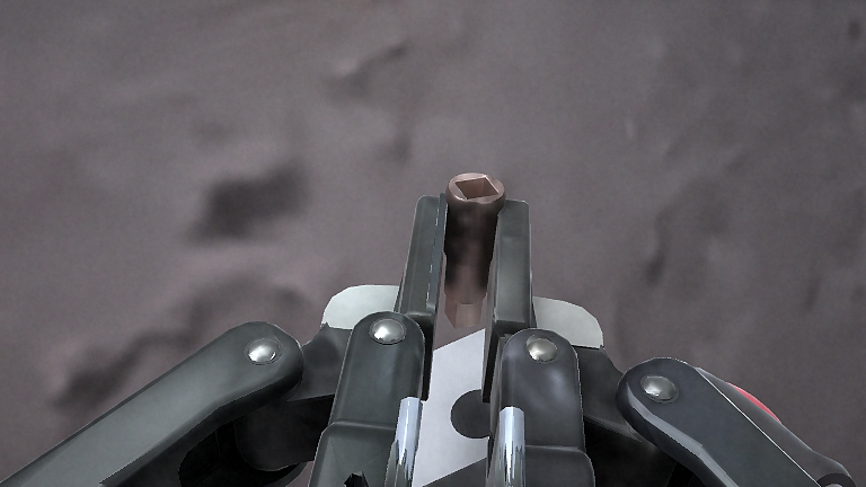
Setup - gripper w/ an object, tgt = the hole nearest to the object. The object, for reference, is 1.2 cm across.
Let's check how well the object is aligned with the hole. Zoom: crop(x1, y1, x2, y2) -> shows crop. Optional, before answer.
crop(190, 37, 640, 487)
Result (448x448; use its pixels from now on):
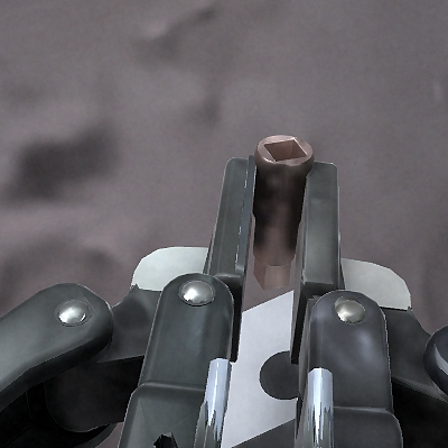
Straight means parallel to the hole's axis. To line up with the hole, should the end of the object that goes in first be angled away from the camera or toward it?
away
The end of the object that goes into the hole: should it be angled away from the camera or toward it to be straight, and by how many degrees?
Away from the camera, 7°
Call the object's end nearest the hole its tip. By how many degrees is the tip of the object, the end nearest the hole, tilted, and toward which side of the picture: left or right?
17° to the left
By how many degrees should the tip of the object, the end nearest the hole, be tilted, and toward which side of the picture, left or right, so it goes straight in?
17° to the right
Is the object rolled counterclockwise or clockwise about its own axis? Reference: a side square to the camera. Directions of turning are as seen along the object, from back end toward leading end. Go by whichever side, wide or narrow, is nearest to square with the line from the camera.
counterclockwise
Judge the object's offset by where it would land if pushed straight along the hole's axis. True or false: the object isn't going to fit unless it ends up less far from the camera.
True
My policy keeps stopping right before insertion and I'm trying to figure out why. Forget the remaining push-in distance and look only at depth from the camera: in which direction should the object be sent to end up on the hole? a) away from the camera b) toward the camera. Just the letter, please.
b
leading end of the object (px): [270, 280]
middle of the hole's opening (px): [287, 374]
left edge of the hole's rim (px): [259, 382]
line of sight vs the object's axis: 49°
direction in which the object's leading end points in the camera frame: [-0.06, 0.81, 0.58]
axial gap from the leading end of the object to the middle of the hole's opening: 21.4 mm
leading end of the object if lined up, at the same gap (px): [270, 320]
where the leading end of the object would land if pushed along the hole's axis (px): [286, 336]
